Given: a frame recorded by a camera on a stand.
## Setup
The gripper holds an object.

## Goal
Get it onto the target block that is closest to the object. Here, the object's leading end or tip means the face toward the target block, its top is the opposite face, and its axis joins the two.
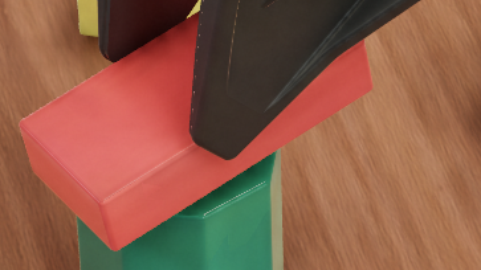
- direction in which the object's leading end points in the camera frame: [0.17, 0.67, 0.72]
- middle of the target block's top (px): x=177, y=147
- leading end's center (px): x=203, y=131
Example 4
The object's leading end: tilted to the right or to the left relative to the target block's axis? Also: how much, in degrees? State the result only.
right, 7 degrees
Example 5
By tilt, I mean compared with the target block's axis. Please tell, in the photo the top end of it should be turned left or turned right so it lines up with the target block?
right
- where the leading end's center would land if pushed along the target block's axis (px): x=204, y=158
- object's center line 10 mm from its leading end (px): x=194, y=94
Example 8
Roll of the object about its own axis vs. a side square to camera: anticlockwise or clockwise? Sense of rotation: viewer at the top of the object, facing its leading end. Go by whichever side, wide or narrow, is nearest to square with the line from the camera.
anticlockwise
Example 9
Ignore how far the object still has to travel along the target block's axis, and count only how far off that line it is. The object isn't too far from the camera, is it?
No, it isn't.
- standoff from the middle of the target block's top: 6.9 mm
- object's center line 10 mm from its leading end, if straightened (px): x=201, y=90
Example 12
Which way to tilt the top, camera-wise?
Away from the camera.
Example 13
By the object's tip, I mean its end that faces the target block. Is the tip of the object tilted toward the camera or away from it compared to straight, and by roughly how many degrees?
Away from the camera, 5°
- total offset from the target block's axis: 6.2 mm
